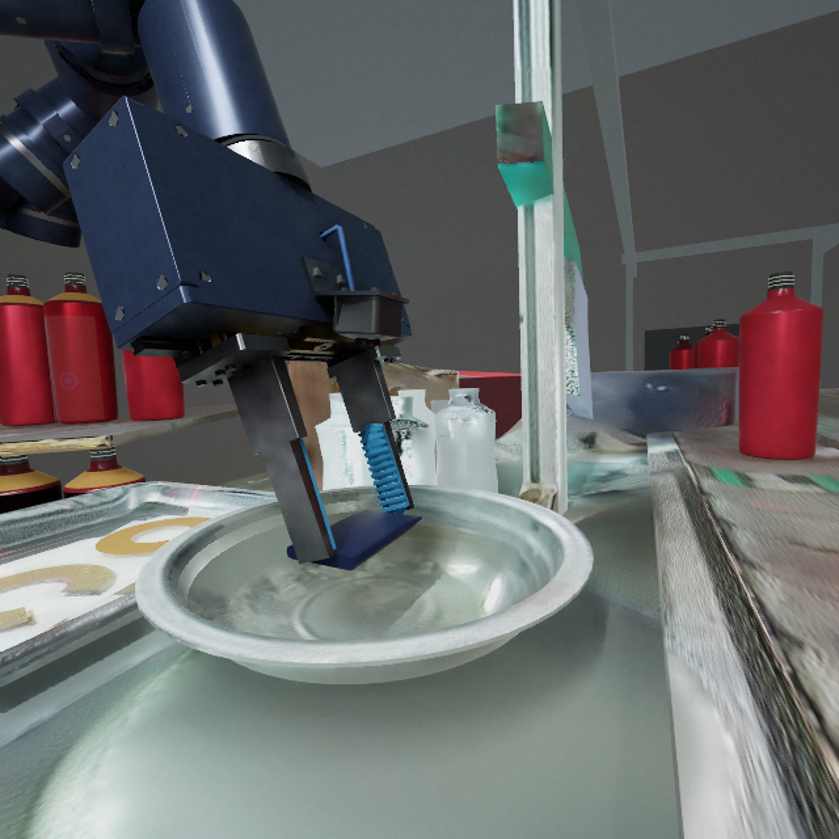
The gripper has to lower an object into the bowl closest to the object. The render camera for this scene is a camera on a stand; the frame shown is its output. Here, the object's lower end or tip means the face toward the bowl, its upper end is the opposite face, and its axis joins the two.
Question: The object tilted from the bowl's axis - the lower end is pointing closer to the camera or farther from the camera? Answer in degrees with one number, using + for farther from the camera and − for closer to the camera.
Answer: 1
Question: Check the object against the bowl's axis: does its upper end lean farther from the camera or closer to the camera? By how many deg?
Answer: Closer, 1°
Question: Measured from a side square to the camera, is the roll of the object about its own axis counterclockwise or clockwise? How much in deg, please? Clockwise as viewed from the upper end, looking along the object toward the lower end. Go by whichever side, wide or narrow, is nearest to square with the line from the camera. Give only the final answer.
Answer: Clockwise, 35°
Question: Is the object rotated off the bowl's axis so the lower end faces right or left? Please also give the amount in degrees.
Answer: 0°
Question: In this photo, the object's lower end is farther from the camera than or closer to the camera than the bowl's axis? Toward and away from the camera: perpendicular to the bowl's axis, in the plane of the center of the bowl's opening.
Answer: Closer
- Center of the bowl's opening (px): [376, 536]
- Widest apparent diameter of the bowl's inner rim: 395 px
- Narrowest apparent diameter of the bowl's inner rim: 145 px
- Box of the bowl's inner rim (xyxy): [173, 491, 565, 638]
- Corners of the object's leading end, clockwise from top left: [287, 558], [359, 519], [416, 527], [353, 571]
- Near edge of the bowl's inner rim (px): [387, 636]
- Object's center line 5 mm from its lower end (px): [356, 531]
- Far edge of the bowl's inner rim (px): [371, 492]
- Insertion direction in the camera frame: [0.04, 1.00, 0.09]
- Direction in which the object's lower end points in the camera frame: [0.03, 0.99, 0.10]
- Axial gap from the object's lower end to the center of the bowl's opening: 1.9 mm
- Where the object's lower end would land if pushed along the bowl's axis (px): [357, 545]
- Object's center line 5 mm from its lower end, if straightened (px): [356, 531]
